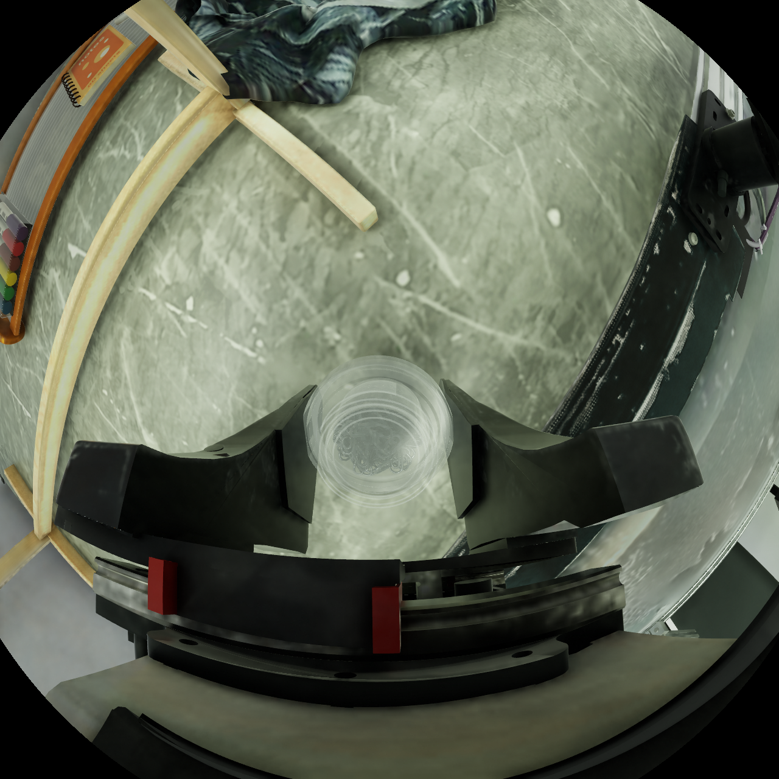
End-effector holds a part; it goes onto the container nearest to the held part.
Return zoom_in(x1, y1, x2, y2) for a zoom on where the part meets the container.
zoom_in(180, 270, 520, 610)
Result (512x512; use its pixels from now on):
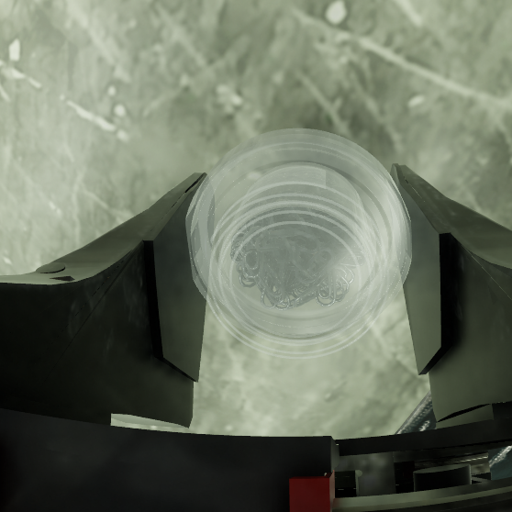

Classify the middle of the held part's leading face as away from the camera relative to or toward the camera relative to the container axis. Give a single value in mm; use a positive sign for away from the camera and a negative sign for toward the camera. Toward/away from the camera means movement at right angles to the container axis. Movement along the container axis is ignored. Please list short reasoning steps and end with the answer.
Leading end at (298, 233), container at (294, 284)
Gap along the axis ≈ 10.8 mm
Pushed straight on, it lands at (300, 219)
Its miss has a component of 65.3 px toward the camera
Scale that way ≈ 2.99 px/mm
Offset = 65.3 / 2.99 = 21.8 mm
Final answer: -21.8

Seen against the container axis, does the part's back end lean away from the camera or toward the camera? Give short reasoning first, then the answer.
If it were straight, the part would be seen about 22° from end-on
It's seen about 26° from end-on
Its back end leans 26 - 22 = 4° away from the camera, so its leading end points toward the camera
Final answer: away

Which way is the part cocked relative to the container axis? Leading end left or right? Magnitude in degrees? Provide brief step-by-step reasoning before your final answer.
Leading end at (298, 233)
10 mm back along its center line: (297, 249)
If it were straight, that would be at (297, 247)
The difference has a component of 0.7 px right
At about 3.94 px/mm, that's 0.7 / 3.94 = 0.2 mm
Its back end leans asin(0.2 / 10) = 1° that way, so its leading end points left
Final answer: left, 1 degree
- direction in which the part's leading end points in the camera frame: [0.00, -0.33, 0.94]
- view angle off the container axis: 29 degrees
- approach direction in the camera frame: [0.01, -0.27, 0.96]
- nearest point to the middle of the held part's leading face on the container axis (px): (292, 301)
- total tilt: 3 degrees
